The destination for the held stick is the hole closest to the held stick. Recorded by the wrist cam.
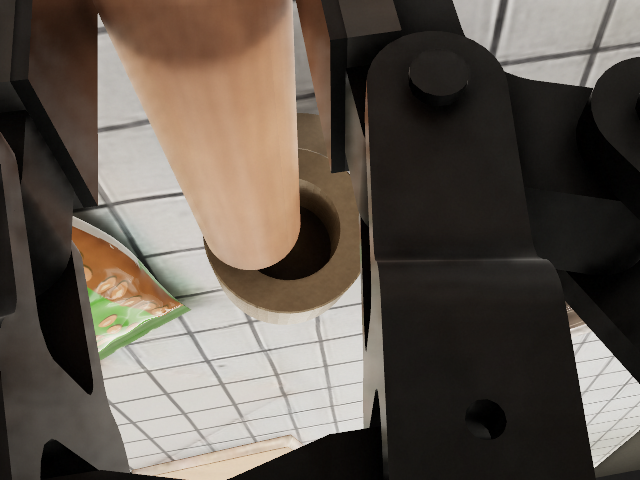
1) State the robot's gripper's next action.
Swing the held stick's rear end 3.2° to the right and 5.9° toward the bottom of the picture, pivoting on its leading end. Move the held stick 10 mm to the right. Then slide it straight in.

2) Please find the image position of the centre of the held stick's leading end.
(252, 225)

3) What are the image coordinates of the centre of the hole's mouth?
(288, 228)

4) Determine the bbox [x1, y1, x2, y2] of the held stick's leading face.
[204, 180, 299, 271]

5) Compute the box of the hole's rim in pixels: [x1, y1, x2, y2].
[235, 177, 340, 280]

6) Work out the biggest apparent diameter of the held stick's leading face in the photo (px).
96

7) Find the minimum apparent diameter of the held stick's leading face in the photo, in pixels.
90

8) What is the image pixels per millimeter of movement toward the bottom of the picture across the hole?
3.5

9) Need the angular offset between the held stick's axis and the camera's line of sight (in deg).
18.0

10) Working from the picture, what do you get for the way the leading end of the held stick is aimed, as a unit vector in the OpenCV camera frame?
[-0.01, 0.28, 0.96]

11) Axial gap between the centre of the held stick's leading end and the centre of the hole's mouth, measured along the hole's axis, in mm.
Can't tell exactly when looking along the axis: roughly 0 to 13 mm. A side view would help.

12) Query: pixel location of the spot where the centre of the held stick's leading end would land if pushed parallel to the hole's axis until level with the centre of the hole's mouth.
(252, 228)

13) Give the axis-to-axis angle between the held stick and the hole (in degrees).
6.7
